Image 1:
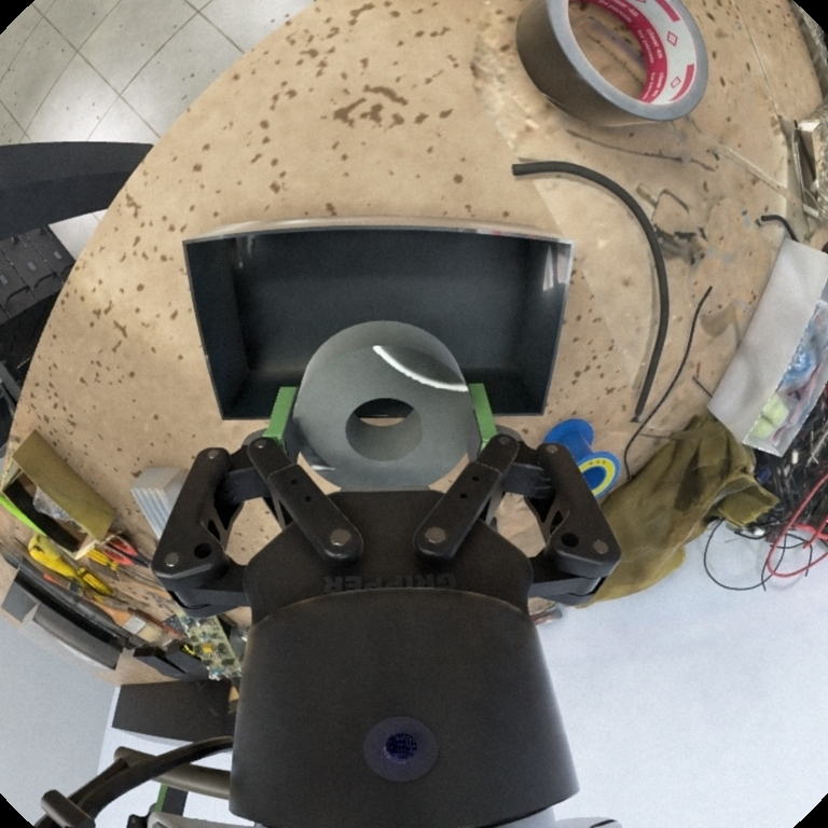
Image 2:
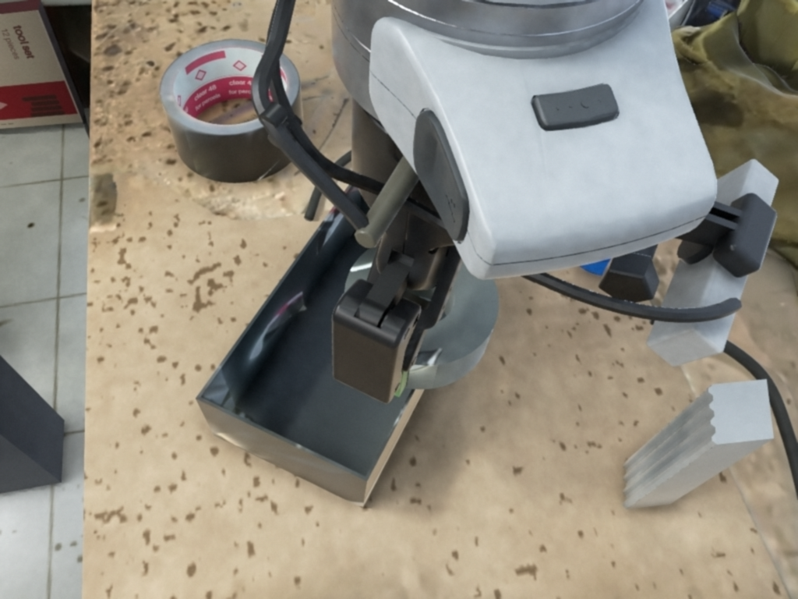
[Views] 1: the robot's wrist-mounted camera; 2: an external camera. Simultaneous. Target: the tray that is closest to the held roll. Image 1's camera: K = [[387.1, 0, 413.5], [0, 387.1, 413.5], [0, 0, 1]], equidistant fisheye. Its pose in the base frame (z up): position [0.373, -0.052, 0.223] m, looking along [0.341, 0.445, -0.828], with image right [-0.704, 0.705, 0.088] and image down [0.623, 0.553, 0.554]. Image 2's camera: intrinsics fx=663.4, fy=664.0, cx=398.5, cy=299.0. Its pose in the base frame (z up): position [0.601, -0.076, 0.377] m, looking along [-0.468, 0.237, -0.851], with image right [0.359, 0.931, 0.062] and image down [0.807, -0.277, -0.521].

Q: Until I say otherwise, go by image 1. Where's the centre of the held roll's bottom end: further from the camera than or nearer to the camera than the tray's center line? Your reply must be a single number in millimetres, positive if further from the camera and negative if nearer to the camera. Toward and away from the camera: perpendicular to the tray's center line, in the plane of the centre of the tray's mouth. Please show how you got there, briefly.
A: Image 1: leading end at (382, 397), tray at (381, 330)
Image 2: leading end at (417, 322), tray at (363, 303)
Let g be the gap along the axis, d the offset away from image 1's camera, and s the offset to the right in image 1
s ≈ -0.4 mm
In image 1 it looks 32.8 mm out along the axis: 0.36 g + 0.93 d = 32.8
In image 2 it looks -9.4 mm out along the axis: 0.52 g - 0.35 d + 0.78 s = -9.4
Solving: g = 5.0 mm, d = 33.3 mm
Final answer: 33.3
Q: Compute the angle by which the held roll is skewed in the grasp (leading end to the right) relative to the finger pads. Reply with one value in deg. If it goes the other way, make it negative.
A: -1
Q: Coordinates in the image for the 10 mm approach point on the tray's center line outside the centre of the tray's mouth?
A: (381, 339)
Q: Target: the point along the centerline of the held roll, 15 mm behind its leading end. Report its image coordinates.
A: (383, 414)
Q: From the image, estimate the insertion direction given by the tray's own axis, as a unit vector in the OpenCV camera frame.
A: [-0.09, -0.55, 0.83]
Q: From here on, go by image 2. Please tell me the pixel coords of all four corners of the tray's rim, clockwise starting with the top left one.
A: (362, 169), (498, 226), (364, 481), (200, 396)
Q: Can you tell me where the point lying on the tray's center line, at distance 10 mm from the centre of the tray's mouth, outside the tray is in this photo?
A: (363, 294)
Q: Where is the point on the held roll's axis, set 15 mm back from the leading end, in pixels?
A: (419, 308)
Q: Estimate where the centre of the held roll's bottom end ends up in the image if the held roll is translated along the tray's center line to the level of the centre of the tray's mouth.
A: (416, 327)
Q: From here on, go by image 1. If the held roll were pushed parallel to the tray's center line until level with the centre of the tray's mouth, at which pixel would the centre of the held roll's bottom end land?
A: (382, 392)
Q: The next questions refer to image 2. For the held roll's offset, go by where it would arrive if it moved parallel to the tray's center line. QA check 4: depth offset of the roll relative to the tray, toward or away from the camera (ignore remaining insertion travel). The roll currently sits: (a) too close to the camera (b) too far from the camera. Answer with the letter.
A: a
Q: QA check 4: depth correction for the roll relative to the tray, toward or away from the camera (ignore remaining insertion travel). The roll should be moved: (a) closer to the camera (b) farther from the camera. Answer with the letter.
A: b
